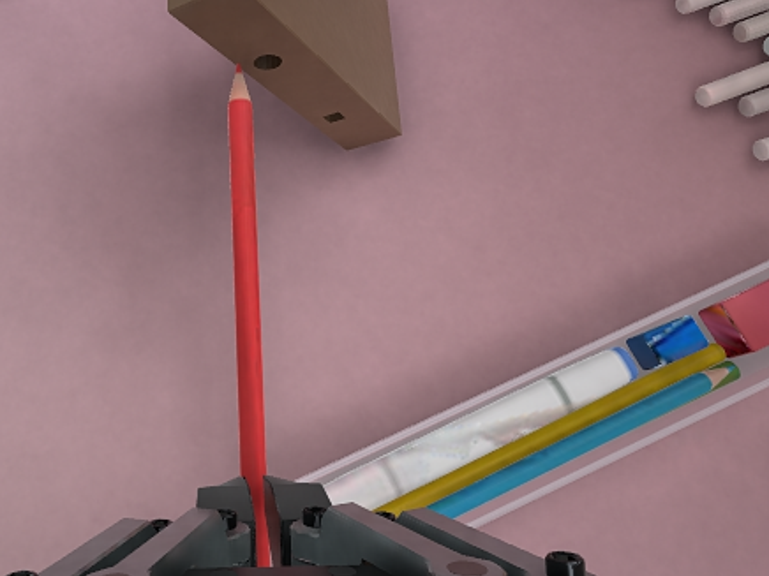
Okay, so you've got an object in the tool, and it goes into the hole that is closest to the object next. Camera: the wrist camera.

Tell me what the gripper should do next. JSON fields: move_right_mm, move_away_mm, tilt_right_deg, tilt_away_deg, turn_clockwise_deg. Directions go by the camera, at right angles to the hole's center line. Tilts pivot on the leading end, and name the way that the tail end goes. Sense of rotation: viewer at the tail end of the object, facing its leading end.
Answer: {"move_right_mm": 9.2, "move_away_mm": 3.7, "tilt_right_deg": 1, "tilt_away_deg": -4, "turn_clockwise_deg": 0}
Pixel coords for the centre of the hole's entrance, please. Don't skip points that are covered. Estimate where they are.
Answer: (267, 62)
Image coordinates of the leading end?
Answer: (238, 64)
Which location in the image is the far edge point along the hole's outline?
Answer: (267, 69)
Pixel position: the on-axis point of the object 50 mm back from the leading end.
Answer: (244, 218)
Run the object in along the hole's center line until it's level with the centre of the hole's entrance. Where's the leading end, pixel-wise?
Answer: (238, 58)
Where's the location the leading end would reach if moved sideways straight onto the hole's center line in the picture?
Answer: (268, 67)
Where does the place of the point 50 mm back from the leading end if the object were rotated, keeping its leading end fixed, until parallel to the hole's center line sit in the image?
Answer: (246, 215)
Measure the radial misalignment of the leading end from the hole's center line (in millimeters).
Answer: 9.9 mm
